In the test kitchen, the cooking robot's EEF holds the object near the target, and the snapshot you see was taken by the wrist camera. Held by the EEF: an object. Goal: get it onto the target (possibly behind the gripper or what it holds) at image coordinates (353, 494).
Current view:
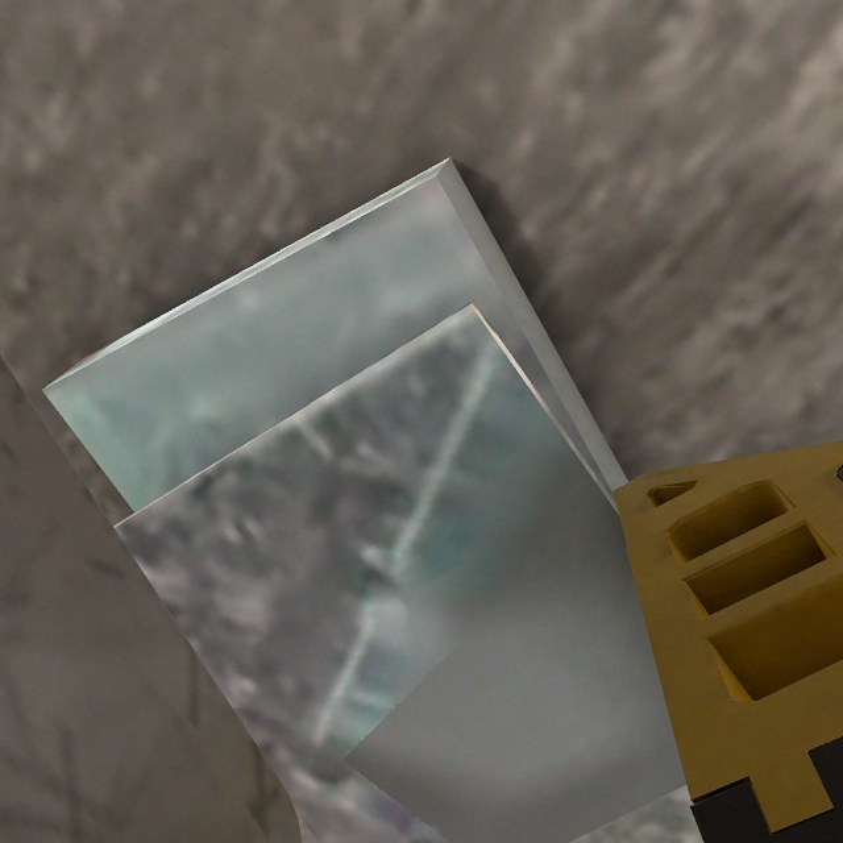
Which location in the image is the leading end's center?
(436, 641)

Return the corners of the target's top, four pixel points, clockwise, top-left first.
(37, 393), (432, 162), (674, 596), (297, 729)

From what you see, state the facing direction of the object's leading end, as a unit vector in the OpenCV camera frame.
[0.14, -0.31, 0.94]

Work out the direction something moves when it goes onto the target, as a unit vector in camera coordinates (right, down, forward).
[0.15, -0.43, 0.89]

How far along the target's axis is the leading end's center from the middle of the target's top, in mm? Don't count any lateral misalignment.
13.1 mm

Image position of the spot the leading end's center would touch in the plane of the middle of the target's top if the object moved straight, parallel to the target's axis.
(448, 585)

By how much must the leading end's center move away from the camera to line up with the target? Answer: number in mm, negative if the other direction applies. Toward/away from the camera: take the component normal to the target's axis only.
-10.4

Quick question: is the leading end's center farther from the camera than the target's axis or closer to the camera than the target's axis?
Farther

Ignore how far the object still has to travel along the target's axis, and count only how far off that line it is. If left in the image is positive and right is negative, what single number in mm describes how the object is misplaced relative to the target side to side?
-17.4 mm

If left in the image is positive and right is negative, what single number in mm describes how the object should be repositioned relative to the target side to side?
+17.4 mm

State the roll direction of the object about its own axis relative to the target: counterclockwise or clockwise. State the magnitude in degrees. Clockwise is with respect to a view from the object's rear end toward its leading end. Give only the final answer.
4 degrees counterclockwise

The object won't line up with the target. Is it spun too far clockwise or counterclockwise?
It's spun 4° too far counterclockwise.

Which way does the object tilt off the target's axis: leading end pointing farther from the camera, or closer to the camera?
Farther

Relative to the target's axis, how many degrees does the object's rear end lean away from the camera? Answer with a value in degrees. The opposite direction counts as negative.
-8
